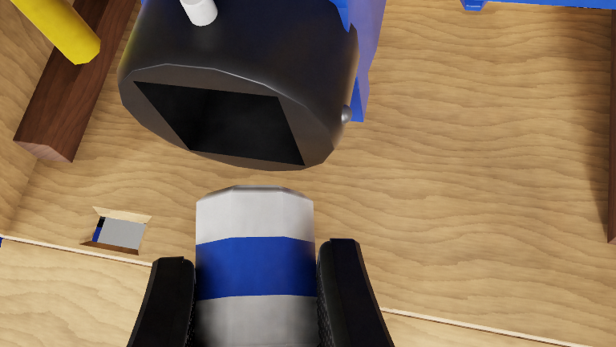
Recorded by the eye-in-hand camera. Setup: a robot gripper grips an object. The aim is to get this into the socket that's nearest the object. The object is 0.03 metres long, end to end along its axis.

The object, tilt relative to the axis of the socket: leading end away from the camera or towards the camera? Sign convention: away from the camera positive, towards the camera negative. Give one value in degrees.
0

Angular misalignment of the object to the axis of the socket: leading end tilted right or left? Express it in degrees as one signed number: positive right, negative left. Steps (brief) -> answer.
Leading end at (254, 198)
20 mm back along its center line: (256, 301)
If it were straight, that would be at (228, 298)
The difference has a component of 27.7 px right
At about 5.37 px/mm, that's 27.7 / 5.37 = 5.2 mm
Its back end leans asin(5.2 / 20) = 15° that way, so its leading end points left
Answer: -15

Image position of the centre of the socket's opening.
(227, 127)

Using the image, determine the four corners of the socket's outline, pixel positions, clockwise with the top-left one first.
(131, 80), (278, 96), (305, 166), (189, 150)

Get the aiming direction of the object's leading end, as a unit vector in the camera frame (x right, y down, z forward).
[-0.04, -0.95, 0.30]

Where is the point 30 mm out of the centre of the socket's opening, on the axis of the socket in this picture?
(184, 271)

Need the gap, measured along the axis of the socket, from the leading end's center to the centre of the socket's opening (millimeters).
12.7

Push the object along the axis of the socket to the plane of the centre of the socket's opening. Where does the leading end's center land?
(269, 140)
